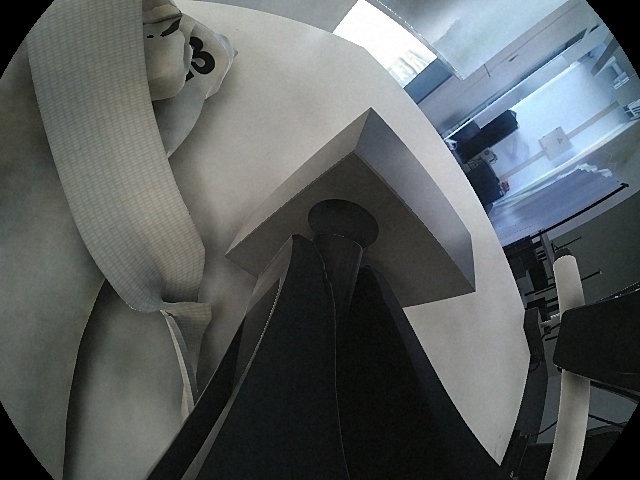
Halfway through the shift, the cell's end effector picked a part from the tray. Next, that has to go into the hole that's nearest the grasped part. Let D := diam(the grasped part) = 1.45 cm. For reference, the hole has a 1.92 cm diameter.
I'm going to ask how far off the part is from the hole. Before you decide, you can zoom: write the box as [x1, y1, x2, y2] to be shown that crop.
[290, 170, 410, 290]
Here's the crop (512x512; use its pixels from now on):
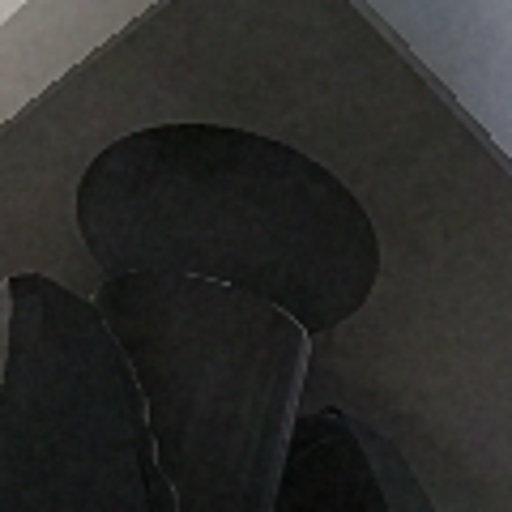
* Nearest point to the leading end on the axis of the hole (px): x=212, y=279
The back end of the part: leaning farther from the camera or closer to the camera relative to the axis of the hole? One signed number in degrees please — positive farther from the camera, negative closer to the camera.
11
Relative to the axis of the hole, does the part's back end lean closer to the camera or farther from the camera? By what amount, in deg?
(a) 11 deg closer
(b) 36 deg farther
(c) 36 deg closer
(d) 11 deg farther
d
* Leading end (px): x=201, y=326
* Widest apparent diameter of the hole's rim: 311 px
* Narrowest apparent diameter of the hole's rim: 204 px
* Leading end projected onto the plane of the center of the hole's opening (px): x=213, y=290
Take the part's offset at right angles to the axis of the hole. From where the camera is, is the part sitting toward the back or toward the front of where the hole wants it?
back
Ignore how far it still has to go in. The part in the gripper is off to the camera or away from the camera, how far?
Away from the camera, 4.9 mm.
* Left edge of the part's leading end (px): x=92, y=296
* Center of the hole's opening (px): x=224, y=242
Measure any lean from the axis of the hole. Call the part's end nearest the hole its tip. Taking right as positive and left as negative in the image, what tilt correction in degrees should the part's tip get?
3°
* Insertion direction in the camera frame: [0.29, -0.76, 0.58]
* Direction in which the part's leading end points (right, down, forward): [0.27, -0.87, 0.42]
